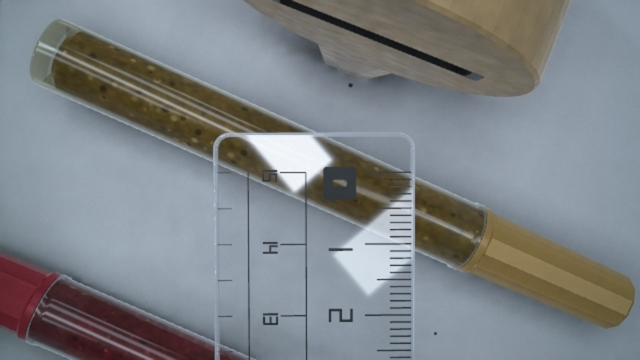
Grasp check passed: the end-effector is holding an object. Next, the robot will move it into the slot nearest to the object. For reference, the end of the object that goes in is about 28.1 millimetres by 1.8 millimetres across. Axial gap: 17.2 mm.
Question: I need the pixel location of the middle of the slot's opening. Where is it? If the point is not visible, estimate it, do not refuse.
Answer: (375, 37)
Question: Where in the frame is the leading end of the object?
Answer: (314, 132)
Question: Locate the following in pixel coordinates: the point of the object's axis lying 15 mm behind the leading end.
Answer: (314, 239)
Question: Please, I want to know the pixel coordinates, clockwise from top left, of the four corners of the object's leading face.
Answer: (215, 132), (412, 132), (410, 132), (217, 132)
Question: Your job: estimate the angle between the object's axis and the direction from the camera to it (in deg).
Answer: 88
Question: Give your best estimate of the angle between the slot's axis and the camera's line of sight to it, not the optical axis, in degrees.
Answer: 78
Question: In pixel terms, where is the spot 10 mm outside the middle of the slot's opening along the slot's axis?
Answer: (352, 98)
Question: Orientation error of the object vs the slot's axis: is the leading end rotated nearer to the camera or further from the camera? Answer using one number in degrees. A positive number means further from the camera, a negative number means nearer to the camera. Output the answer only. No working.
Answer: -1
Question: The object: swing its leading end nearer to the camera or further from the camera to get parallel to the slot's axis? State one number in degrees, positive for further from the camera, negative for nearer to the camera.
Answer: 1
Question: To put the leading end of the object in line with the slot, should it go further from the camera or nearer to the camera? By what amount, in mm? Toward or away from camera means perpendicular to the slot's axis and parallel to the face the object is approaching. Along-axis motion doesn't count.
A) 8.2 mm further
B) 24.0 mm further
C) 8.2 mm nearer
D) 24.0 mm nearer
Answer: A
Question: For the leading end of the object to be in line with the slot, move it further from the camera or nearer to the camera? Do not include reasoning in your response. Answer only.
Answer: Further
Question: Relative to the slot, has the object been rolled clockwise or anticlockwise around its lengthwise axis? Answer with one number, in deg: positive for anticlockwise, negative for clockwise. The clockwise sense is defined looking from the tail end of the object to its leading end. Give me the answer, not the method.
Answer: 3
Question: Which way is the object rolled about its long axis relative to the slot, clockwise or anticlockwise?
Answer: Anticlockwise
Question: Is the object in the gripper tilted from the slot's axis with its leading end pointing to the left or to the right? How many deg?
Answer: 21° left
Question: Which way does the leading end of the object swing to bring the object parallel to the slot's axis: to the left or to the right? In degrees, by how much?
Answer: 21° right
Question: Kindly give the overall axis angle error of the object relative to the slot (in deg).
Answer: 21
